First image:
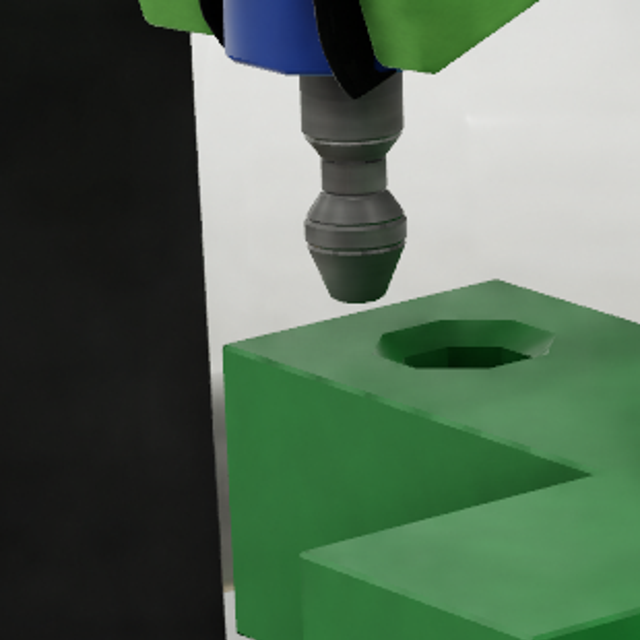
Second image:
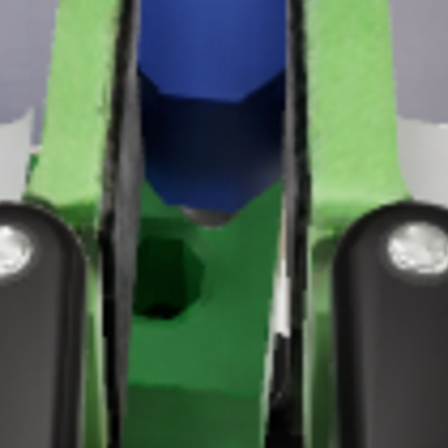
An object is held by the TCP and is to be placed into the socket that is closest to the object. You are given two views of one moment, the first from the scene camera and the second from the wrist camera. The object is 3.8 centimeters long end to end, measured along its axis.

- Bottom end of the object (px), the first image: (358, 298)
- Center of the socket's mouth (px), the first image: (464, 344)
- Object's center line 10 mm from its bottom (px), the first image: (353, 154)
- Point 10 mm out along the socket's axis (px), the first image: (458, 202)
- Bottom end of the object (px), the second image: (210, 213)
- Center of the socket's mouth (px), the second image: (159, 270)
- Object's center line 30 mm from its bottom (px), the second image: (211, 65)
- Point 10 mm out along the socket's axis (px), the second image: (155, 225)
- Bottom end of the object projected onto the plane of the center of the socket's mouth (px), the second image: (211, 228)
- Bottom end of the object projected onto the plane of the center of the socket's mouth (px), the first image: (360, 345)
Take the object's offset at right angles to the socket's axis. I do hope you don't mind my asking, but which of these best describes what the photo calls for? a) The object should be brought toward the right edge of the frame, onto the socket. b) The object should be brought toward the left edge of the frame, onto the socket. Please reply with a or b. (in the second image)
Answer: b
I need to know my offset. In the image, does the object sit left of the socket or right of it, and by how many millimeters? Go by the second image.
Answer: Right of it, 5.7 mm
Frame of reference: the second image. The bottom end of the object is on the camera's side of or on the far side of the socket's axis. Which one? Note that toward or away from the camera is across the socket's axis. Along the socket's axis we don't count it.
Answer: Far side
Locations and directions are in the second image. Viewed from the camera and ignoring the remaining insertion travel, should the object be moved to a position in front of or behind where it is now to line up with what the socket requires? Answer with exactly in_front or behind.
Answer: in_front
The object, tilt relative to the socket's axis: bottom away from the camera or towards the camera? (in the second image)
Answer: Away
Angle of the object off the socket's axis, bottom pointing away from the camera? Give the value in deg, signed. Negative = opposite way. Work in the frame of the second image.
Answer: 2
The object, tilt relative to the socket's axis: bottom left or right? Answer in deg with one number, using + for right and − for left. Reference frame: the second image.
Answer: -1
